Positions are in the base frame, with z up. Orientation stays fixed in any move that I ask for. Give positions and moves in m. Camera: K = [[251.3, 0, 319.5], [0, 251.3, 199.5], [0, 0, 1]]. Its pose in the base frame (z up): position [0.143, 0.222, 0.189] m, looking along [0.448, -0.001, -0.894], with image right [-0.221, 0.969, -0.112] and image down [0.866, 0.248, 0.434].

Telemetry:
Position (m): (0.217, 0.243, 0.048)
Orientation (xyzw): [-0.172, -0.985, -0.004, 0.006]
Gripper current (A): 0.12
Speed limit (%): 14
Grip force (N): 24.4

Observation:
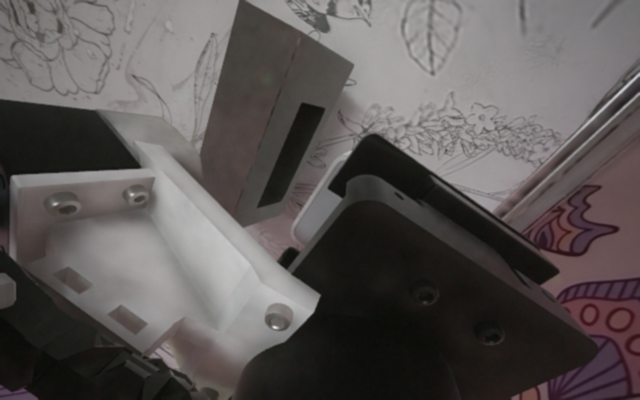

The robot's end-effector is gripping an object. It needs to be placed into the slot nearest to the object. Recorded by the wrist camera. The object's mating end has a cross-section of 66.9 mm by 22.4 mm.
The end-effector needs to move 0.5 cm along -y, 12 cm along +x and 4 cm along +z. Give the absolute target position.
(0.337, 0.238, 0.088)
